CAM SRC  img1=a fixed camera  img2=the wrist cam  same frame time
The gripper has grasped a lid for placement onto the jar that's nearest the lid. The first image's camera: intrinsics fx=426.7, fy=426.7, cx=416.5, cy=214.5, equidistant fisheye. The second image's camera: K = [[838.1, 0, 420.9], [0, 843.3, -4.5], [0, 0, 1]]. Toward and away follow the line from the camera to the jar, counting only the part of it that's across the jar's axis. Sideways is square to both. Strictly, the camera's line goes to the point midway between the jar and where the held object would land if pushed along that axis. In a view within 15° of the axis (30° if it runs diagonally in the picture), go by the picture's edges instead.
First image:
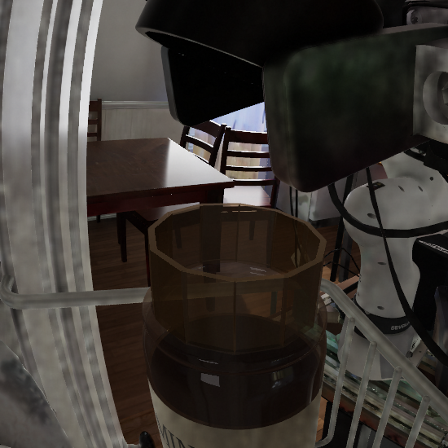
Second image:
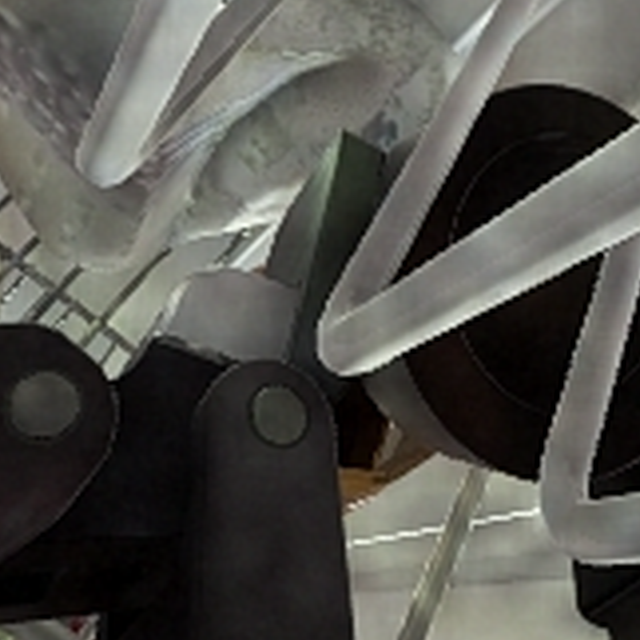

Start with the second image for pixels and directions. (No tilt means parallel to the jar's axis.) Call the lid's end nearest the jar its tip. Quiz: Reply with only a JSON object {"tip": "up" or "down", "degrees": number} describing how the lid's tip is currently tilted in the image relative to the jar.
{"tip": "up", "degrees": 11}
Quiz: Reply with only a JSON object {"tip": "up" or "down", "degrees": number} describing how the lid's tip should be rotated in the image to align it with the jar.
{"tip": "down", "degrees": 11}
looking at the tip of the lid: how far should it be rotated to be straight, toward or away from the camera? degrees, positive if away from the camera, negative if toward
-12°
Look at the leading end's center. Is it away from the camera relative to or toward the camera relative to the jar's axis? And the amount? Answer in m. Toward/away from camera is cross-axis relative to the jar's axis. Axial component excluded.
Away, 0.0035 m
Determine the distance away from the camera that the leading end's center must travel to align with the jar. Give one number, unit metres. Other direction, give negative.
-0.0035
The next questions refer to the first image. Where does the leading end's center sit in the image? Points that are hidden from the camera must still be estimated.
(240, 71)
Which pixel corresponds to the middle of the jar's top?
(237, 234)
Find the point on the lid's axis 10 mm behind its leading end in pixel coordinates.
(261, 23)
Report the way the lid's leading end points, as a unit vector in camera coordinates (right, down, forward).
[-0.38, 0.92, 0.08]
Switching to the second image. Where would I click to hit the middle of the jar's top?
(365, 345)
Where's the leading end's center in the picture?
(492, 275)
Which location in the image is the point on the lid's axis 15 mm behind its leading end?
(551, 270)
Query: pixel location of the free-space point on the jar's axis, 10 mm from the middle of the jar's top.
(393, 328)
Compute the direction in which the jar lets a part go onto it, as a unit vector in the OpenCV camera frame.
[-0.48, 0.54, 0.69]
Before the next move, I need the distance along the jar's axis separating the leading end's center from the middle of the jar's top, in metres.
0.0330 m
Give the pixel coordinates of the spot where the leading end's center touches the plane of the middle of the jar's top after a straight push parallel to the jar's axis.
(383, 339)
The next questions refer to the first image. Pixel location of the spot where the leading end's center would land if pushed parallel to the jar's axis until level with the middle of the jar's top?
(222, 230)
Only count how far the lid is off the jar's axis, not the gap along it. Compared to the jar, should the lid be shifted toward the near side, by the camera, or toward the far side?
Toward the near side, 1.4 mm.
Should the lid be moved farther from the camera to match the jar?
No
